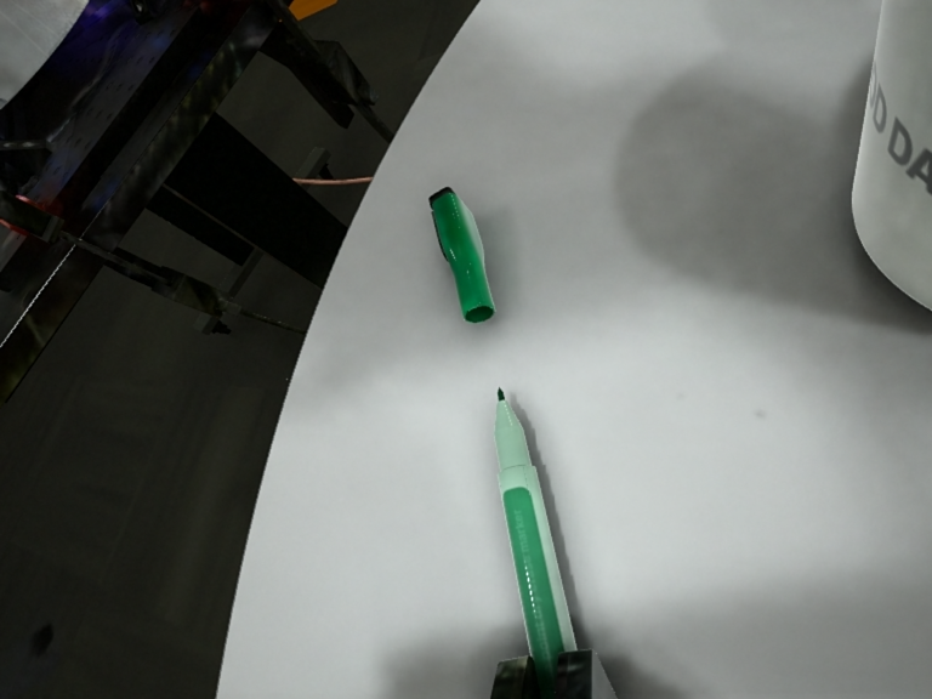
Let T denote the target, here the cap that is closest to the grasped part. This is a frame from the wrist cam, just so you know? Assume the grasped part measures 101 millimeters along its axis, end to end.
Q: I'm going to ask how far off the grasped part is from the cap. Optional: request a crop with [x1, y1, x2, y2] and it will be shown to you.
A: [370, 270, 620, 520]
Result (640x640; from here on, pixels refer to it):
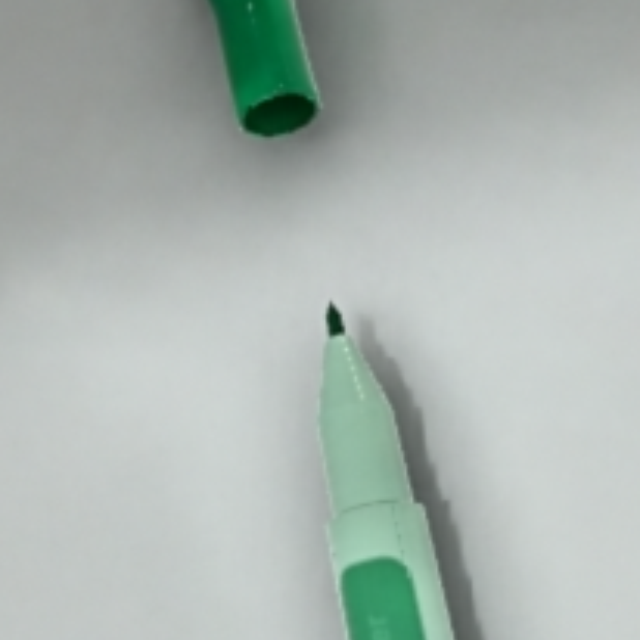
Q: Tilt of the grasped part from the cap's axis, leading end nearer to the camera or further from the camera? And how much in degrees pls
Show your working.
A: If it were straight, the grasped part would be seen about 68° from end-on
It's seen about 66° from end-on
Its back end leans 68 - 66 = 2° nearer to the camera, so its leading end points further from the camera
Answer: further, 2 degrees
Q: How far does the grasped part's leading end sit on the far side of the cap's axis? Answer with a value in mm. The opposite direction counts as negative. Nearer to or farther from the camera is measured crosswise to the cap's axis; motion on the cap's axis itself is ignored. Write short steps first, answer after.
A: Leading end at (329, 299), cap at (279, 115)
Gap along the axis ≈ 24.9 mm
Pushed straight in, it lands at (281, 117)
Its miss has a component of 3.1 px further from the camera
Scale that way ≈ 4.24 px/mm
Offset = 3.1 / 4.24 = 0.7 mm
Answer: 0.7
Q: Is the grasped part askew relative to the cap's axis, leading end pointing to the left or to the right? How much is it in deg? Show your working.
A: Leading end at (329, 299)
30 mm back along its center line: (384, 566)
If it were straight, that would be at (400, 564)
The difference has a component of 15.6 px to the left
At about 9.87 px/mm, that's 15.6 / 9.87 = 1.6 mm
Its back end leans asin(1.6 / 30) = 3° that way, so its leading end points to the right
Answer: right, 3 degrees
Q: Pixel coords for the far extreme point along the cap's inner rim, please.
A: (284, 133)
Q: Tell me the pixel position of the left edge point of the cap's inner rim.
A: (243, 124)
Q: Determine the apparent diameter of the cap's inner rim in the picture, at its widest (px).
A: 73 px
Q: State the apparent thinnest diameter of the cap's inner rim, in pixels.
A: 38 px
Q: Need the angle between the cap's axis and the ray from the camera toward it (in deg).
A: 59 degrees
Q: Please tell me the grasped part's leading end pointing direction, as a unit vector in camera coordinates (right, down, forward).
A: [-0.15, -0.86, 0.49]
